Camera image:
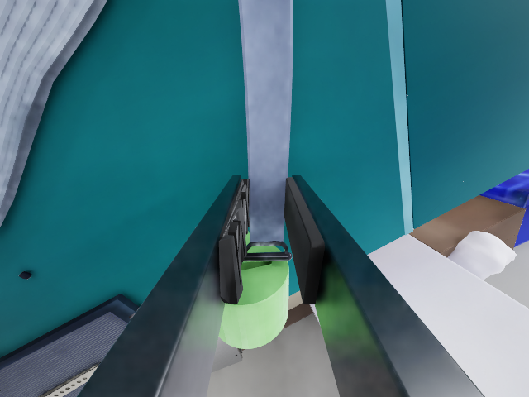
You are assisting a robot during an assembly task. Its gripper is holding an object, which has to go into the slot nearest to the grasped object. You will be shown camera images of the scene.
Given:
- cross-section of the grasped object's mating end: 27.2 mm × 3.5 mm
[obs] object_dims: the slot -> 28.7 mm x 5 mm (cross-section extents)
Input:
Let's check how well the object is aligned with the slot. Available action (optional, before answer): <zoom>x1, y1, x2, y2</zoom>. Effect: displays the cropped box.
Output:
<zoom>150, 110, 380, 340</zoom>
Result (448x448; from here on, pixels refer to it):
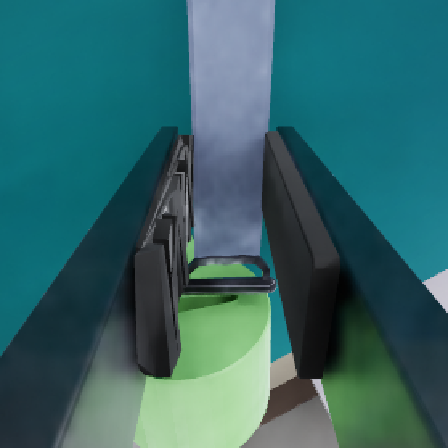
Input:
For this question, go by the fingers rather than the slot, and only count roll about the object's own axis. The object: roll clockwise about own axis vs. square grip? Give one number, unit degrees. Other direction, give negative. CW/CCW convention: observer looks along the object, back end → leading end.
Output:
1
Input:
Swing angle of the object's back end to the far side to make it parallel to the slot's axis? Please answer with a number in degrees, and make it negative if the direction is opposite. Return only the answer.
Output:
-1
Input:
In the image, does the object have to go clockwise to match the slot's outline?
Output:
No.
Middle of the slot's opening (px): [187, 303]
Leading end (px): [226, 293]
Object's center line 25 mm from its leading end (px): [222, 212]
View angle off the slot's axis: 46°
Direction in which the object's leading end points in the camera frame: [0.04, 0.91, 0.40]
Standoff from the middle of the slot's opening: 0.3 cm
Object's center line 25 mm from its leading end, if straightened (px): [221, 213]
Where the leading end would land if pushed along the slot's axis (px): [226, 301]
